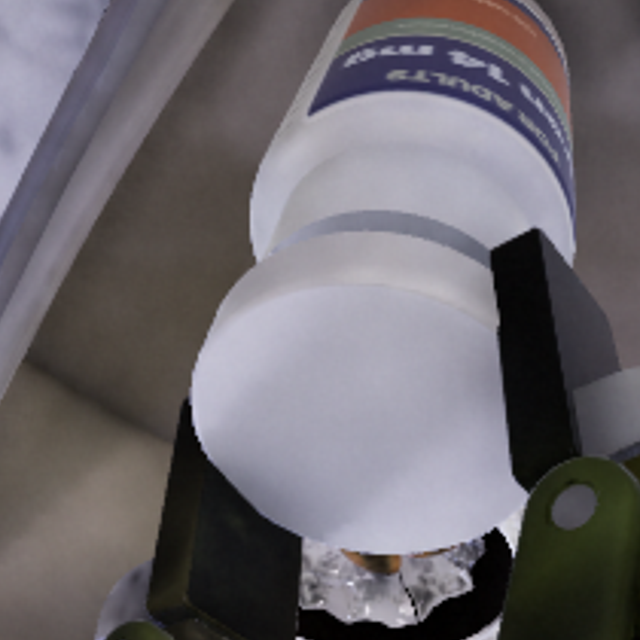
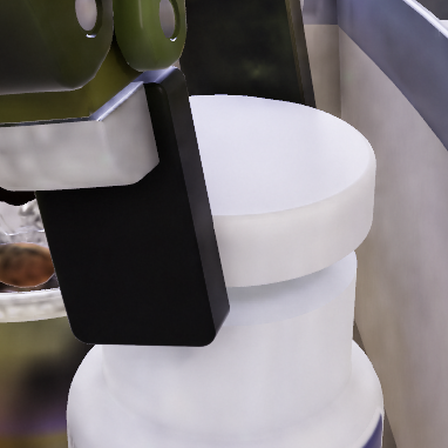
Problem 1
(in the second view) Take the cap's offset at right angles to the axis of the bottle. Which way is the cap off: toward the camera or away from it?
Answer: Away from the camera, 1.5 mm.
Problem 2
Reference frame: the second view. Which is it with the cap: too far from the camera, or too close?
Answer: Too far from the camera, 1.5 mm.
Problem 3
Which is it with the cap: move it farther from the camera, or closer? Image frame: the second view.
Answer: Move it closer to the camera, 1.5 mm.
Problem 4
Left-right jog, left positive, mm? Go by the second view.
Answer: -0.8 mm
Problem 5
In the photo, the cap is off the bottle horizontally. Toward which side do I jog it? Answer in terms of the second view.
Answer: The right side
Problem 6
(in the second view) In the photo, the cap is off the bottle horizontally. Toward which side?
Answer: The left side
